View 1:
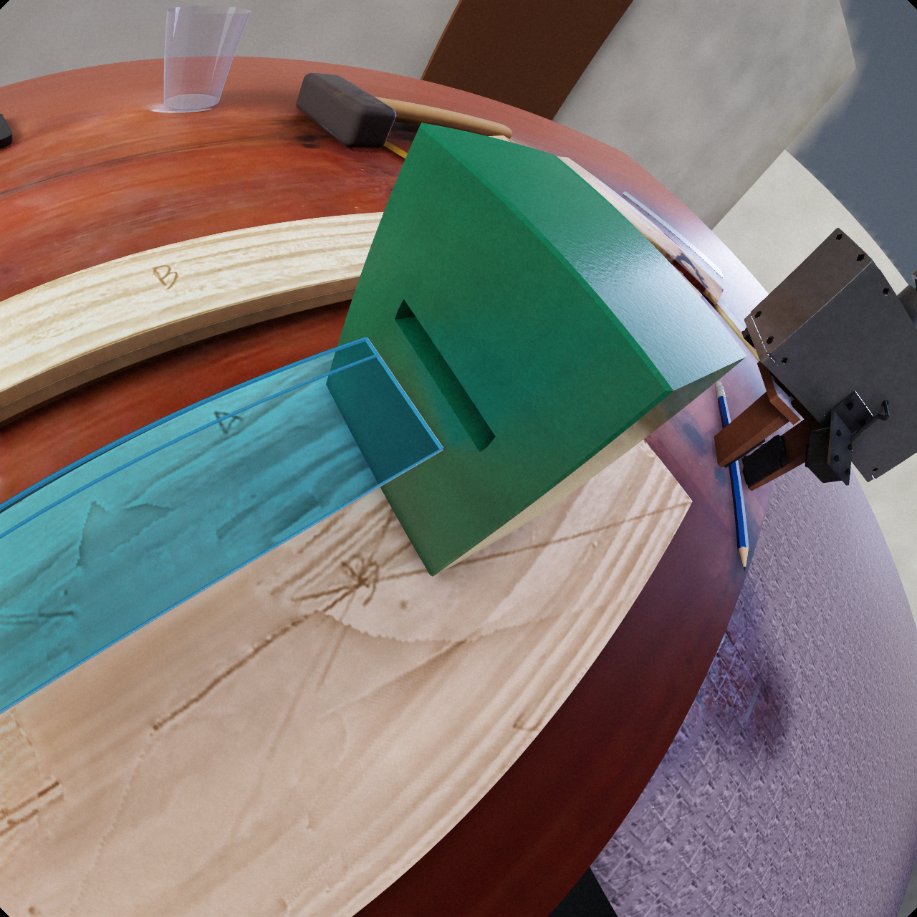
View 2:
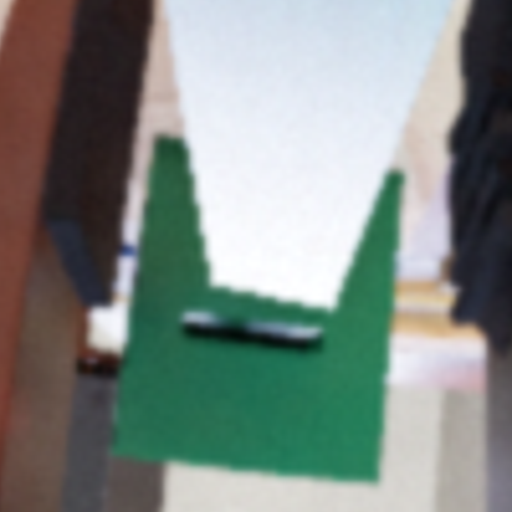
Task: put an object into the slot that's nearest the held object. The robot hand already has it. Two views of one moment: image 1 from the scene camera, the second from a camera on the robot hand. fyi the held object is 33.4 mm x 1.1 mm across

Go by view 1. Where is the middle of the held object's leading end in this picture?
[404, 390]
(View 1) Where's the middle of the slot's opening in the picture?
[439, 371]
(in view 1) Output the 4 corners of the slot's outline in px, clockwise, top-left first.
[403, 298], [495, 437], [480, 453], [394, 318]
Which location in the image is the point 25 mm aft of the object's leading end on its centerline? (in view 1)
[311, 432]
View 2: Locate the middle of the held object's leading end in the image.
[272, 294]
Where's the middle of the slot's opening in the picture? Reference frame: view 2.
[253, 333]
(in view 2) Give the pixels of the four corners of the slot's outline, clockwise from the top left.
[183, 311], [324, 329], [321, 353], [180, 335]
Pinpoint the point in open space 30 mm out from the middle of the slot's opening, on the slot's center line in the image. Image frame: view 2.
[269, 321]
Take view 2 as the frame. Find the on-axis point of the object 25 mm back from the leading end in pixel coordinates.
[274, 277]
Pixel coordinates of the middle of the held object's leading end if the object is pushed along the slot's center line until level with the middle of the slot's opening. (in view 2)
[271, 296]
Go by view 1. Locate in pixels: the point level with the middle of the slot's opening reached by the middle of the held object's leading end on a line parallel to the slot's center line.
[414, 387]
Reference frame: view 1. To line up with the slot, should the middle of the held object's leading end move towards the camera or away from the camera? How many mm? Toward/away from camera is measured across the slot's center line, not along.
11.4 mm towards
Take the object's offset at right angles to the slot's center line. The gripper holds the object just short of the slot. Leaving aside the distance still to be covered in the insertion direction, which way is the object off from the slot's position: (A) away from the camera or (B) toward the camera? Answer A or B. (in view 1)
A
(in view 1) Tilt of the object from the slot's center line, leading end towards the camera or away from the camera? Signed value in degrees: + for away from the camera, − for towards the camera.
3
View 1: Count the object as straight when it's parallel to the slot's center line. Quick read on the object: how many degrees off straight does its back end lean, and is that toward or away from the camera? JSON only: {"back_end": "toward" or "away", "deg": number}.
{"back_end": "toward", "deg": 3}
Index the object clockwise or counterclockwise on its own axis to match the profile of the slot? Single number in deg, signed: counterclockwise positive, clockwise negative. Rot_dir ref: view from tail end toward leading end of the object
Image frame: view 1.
6
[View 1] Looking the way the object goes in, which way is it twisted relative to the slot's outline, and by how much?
Clockwise, 6°
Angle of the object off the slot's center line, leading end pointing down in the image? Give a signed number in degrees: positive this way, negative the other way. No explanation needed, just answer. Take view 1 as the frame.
-8
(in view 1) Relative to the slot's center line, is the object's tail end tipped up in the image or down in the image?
down
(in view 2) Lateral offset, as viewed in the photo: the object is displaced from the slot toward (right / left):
Right
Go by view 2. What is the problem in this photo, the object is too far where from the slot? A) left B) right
B
